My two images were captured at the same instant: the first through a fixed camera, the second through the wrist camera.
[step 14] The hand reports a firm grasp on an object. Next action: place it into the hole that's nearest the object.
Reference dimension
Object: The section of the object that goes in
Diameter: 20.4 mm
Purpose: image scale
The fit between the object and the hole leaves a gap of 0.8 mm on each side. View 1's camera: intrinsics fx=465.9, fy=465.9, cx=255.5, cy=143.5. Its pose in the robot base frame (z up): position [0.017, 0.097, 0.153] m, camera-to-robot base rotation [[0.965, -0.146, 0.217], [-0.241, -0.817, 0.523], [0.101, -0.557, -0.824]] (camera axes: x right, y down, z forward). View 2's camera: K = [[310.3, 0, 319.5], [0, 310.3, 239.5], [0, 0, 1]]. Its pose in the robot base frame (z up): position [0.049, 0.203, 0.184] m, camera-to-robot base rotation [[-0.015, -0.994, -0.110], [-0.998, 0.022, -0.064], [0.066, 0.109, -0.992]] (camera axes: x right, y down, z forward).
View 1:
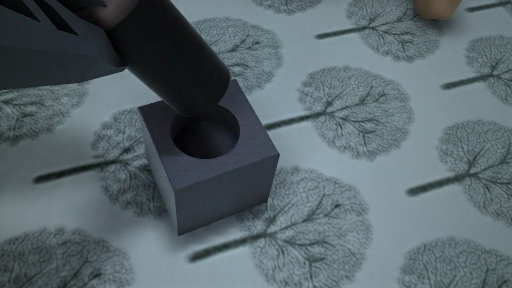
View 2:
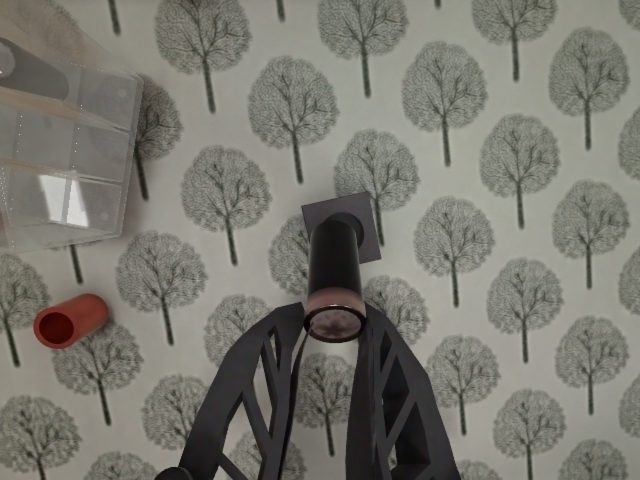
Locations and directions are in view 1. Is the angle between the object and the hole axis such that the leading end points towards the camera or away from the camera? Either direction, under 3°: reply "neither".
neither
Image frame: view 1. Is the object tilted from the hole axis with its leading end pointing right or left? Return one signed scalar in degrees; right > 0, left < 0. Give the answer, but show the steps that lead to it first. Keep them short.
Leading end at (200,87)
30 mm back along its center line: (134,21)
If it were straight, that would be at (201,7)
The difference has a component of 67.9 px left
At about 4.11 px/mm, that's 67.9 / 4.11 = 16.5 mm
Its tail end leans asin(16.5 / 30) = 33° that way, so its leading end points right
=> 33
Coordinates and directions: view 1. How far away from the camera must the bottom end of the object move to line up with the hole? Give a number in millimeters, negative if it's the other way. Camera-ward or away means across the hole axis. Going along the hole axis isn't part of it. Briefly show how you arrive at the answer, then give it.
Leading end at (200,87), hole at (205,129)
Gap along the axis ≈ 13.6 mm
Pushed straight in, it lands at (200,115)
Its miss has a component of 14.3 px away from the camera
Scale that way ≈ 2.52 px/mm
Offset = 14.3 / 2.52 = 5.7 mm
=> -5.7
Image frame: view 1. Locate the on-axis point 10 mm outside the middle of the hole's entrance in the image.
(205,110)
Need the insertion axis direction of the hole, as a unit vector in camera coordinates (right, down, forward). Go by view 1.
[-0.10, 0.56, 0.82]
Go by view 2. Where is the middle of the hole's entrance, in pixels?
(342,234)
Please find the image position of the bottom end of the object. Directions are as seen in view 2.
(333,238)
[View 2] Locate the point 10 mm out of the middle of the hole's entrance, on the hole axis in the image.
(345,236)
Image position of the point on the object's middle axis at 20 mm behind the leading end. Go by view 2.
(334,270)
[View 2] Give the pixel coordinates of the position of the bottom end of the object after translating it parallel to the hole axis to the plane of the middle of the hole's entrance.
(330,235)
